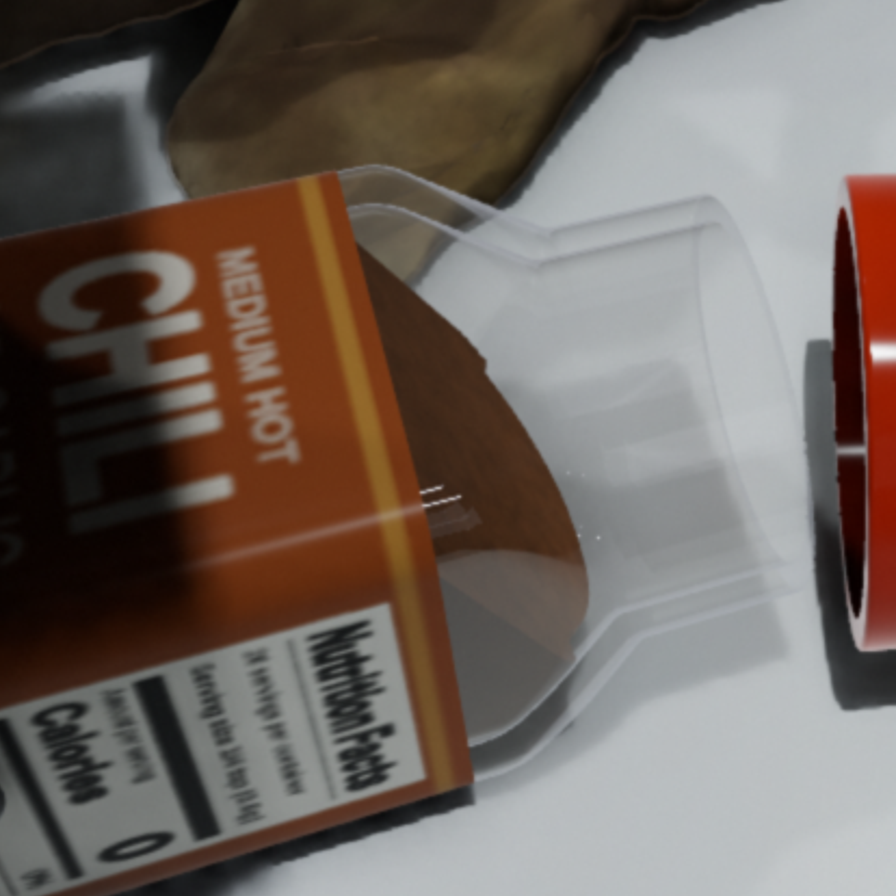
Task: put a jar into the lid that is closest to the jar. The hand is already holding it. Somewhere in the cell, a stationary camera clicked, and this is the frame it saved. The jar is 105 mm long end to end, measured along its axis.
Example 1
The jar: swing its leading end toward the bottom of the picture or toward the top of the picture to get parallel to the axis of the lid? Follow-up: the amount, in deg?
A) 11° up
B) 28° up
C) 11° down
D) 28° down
C
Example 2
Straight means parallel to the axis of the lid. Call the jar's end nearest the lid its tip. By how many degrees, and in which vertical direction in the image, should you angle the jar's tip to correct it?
11° down
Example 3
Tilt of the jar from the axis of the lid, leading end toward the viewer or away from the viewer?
away
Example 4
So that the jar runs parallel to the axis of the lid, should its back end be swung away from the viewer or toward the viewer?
away
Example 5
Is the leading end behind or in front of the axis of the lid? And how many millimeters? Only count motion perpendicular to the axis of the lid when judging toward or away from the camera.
Unclear from this view: probably between 11.0 mm in front and 3.0 mm behind. A closer look or another angle would help.
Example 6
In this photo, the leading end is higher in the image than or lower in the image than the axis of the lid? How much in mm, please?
2.2 mm higher
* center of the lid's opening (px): (850, 410)
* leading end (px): (752, 391)
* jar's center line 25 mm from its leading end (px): (477, 461)
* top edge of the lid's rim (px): (842, 202)
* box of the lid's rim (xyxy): [836, 206, 867, 617]
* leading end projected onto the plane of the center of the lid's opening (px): (848, 386)
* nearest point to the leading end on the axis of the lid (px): (753, 415)
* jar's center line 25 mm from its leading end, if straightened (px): (471, 405)
